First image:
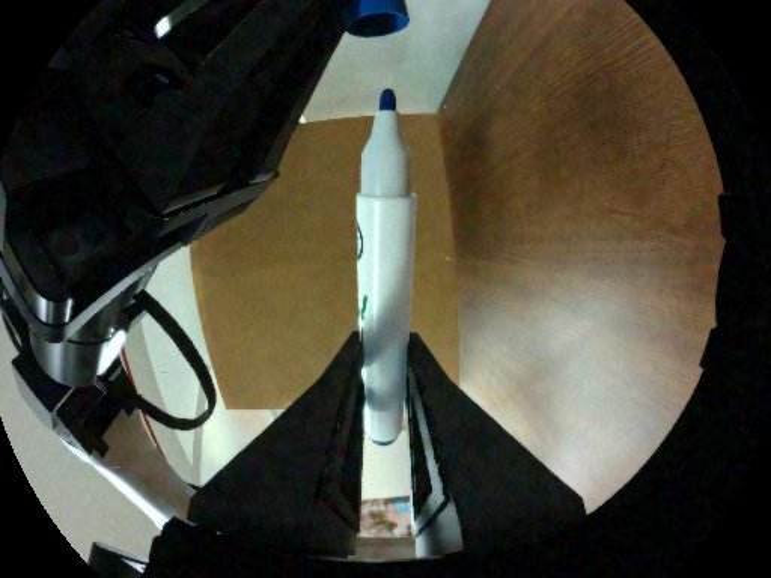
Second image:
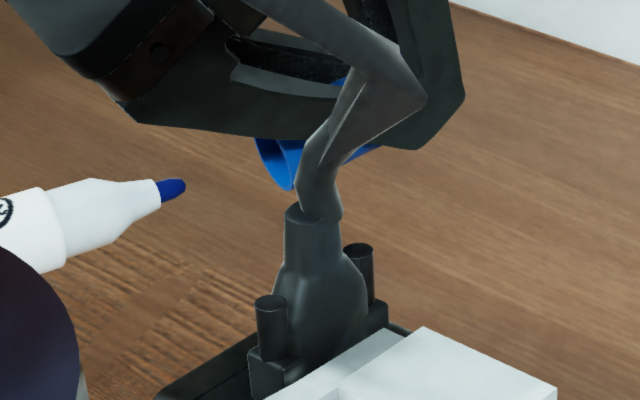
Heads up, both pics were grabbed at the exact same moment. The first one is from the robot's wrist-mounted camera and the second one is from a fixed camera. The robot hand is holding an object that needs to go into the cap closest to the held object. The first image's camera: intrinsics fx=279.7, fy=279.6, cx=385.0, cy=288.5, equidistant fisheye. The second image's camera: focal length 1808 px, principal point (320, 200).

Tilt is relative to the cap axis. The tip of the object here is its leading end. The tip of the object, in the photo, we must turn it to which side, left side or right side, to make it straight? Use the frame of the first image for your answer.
left

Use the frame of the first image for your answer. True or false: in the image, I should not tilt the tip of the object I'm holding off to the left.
False

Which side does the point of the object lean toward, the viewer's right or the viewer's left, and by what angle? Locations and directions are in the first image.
The viewer's right, 9°

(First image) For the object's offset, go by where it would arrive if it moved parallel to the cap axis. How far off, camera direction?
4 mm too far from the camera.

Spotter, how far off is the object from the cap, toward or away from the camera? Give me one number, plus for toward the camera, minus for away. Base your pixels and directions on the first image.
-4 mm
